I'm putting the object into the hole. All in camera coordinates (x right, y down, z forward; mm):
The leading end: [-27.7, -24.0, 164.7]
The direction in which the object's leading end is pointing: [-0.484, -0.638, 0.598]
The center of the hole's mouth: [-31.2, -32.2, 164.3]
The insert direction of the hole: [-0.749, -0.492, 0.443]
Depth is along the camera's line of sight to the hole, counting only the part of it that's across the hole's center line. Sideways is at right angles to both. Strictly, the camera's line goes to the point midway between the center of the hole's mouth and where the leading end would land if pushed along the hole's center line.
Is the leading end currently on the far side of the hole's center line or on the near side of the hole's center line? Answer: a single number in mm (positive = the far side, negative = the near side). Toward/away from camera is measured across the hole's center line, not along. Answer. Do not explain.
3
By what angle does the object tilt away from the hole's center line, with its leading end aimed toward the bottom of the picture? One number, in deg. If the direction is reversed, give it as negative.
-15
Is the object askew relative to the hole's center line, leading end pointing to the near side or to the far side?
far side
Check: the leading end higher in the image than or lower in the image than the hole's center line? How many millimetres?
lower, 5 mm
